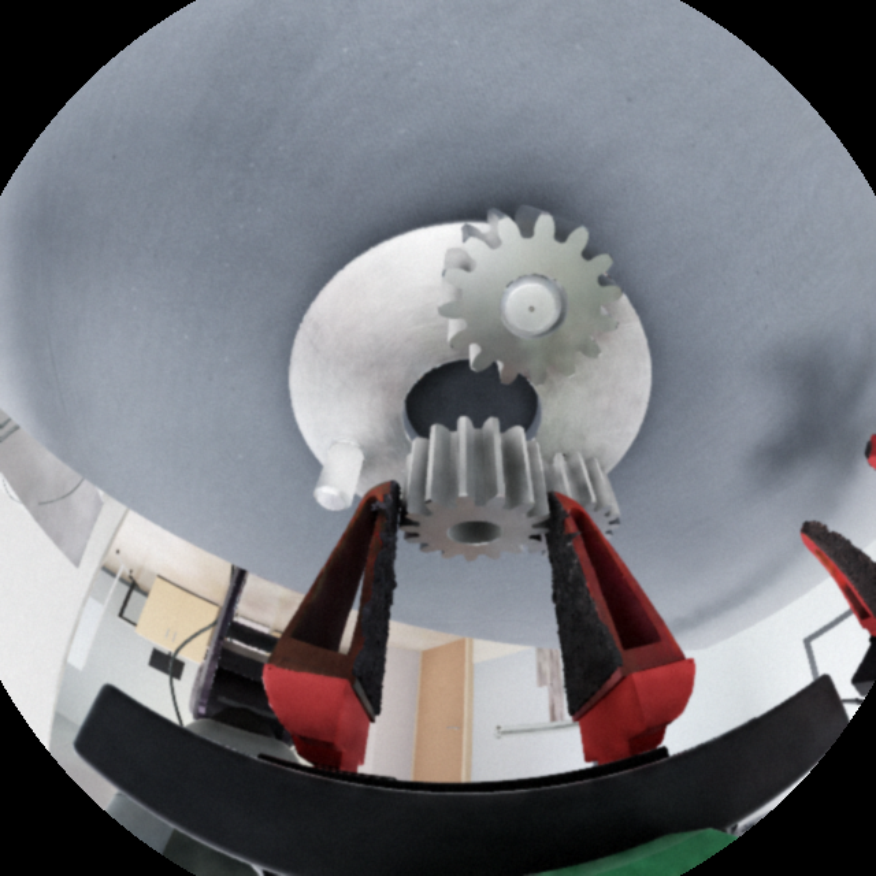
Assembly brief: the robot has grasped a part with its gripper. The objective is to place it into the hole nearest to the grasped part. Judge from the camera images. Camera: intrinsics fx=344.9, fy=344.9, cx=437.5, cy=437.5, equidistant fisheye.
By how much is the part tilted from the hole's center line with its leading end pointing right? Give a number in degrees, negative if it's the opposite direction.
+1
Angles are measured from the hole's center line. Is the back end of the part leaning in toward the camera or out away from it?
away
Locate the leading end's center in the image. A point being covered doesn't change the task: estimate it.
[474, 462]
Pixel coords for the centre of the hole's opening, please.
[472, 421]
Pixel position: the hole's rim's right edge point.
[541, 418]
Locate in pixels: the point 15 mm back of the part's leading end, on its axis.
[474, 502]
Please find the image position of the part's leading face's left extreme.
[408, 463]
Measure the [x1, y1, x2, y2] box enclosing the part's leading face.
[407, 415, 540, 496]
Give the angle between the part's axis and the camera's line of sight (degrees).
53
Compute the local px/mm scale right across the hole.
2.8
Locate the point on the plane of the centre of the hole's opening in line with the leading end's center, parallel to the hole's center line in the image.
[472, 421]
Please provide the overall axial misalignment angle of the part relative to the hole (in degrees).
7
